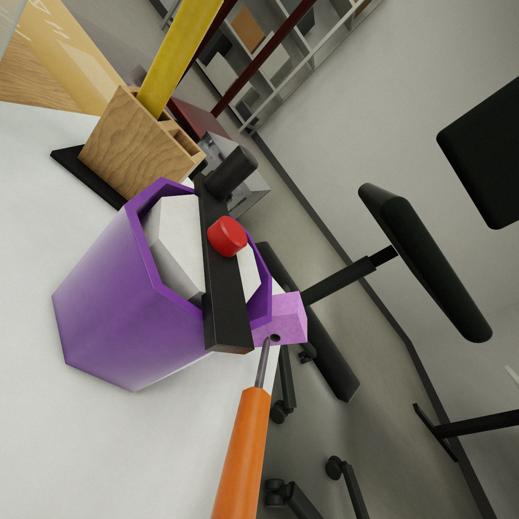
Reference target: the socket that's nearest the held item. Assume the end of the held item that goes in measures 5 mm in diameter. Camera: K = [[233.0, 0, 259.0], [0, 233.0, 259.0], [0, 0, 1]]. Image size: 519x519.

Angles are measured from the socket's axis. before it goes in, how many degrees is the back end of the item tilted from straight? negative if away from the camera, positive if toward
+3°
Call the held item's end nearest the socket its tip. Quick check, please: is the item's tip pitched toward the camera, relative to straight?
No
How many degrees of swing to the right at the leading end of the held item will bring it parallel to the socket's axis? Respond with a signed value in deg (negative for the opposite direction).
0
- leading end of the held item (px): [267, 337]
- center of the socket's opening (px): [275, 337]
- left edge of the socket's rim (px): [270, 336]
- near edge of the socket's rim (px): [275, 334]
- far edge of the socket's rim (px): [274, 341]
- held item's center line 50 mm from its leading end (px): [255, 404]
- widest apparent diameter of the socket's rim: 10 px
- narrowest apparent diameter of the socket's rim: 7 px
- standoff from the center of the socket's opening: 3 mm
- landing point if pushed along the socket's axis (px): [268, 334]
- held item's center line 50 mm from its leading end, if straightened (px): [254, 407]
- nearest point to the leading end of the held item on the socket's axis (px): [274, 340]
